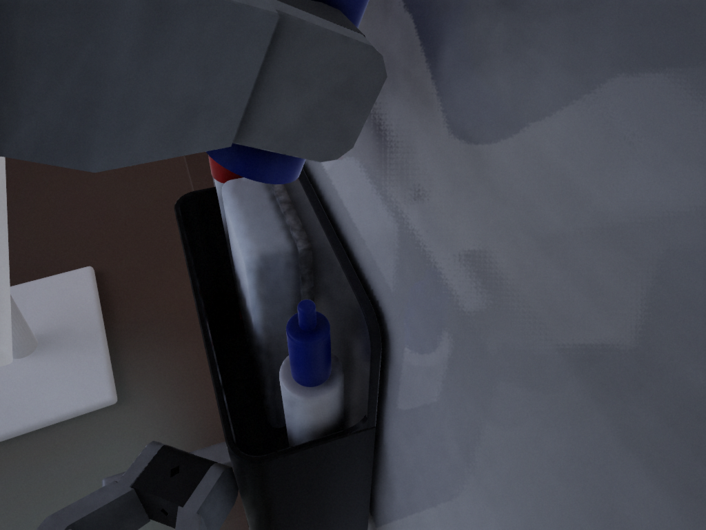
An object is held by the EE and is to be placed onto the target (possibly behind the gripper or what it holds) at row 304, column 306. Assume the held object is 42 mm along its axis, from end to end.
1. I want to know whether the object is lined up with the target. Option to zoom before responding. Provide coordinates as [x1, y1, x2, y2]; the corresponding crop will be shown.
[80, 60, 360, 340]
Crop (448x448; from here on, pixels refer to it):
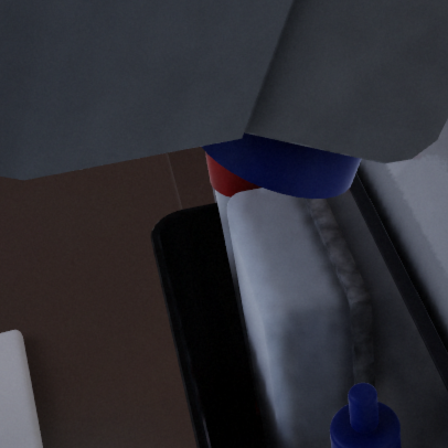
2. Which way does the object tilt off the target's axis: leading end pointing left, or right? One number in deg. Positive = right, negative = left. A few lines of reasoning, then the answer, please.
Leading end at [275, 150]
10 mm back along its center line: [304, 72]
If it were straight, that would be at [265, 71]
The difference has a component of 37.9 px right
At about 9.34 px/mm, that's 37.9 / 9.34 = 4.1 mm
Its top leans asin(4.1 / 10) = 24° that way, so its leading end points left
Final answer: -24
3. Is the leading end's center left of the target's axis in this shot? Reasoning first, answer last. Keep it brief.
Leading end at [275, 150], target at [362, 391]
Gap along the axis ≈ 43.1 mm
Pushed straight on, it lands at [305, 397]
Its miss has a component of 57.3 px left
Scale that way ≈ 6.81 px/mm
Offset = 57.3 / 6.81 = 8.4 mm
Final answer: Yes
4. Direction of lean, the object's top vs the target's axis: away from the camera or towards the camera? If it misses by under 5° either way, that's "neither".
Away
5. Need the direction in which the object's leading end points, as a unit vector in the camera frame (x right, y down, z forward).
[-0.40, 0.75, 0.53]
